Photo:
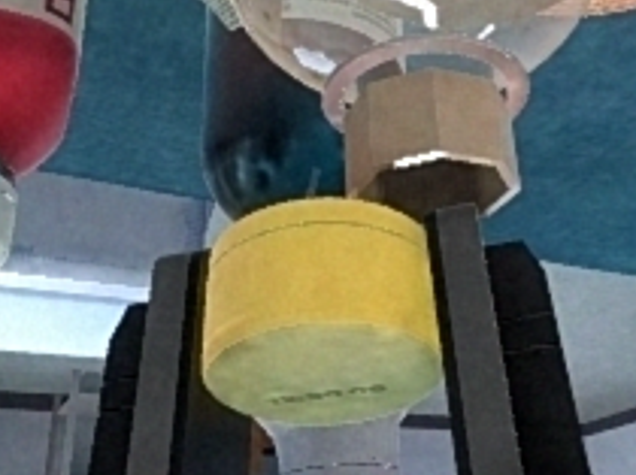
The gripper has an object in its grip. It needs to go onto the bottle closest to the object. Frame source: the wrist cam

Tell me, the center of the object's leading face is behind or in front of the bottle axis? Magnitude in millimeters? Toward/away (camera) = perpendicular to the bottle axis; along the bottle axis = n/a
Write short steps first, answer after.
Leading end at (324, 262), bottle at (433, 193)
Gap along the axis ≈ 10.9 mm
Pushed straight on, it lands at (322, 190)
Its miss has a component of 9.9 px toward the viewer
Scale that way ≈ 3.09 px/mm
Offset = 9.9 / 3.09 = 3.2 mm
=> 3.2 mm in front

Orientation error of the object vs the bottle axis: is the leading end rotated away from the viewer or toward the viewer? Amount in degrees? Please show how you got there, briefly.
Leading end at (324, 262)
10 mm back along its center line: (325, 329)
If it were straight, that would be at (326, 334)
The difference has a component of 4.2 px toward the viewer
At about 2.36 px/mm, that's 4.2 / 2.36 = 1.8 mm
Its back end leans asin(1.8 / 10) = 10° that way, so its leading end points away from the viewer
=> 10° away

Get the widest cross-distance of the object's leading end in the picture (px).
225

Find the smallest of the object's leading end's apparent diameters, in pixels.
120

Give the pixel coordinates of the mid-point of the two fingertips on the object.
(332, 301)
